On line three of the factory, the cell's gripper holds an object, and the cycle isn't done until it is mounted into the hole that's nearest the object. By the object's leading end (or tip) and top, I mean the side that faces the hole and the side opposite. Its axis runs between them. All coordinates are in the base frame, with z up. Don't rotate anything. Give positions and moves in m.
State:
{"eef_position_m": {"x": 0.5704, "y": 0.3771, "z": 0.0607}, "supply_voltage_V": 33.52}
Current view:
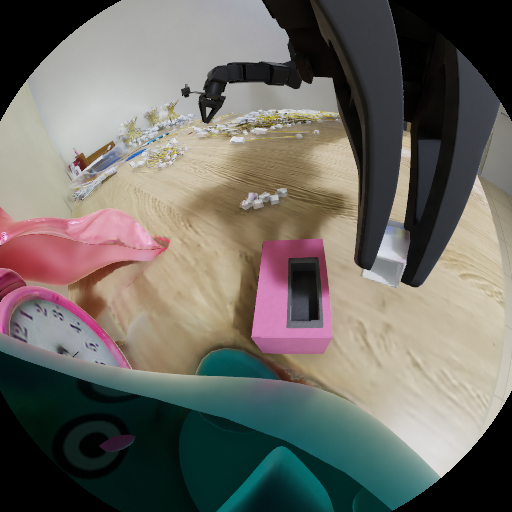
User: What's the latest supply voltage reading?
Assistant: 33.52 V
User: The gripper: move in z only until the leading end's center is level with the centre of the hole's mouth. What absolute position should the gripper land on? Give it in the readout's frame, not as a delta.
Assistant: {"x": 0.5704, "y": 0.3771, "z": 0.0337}
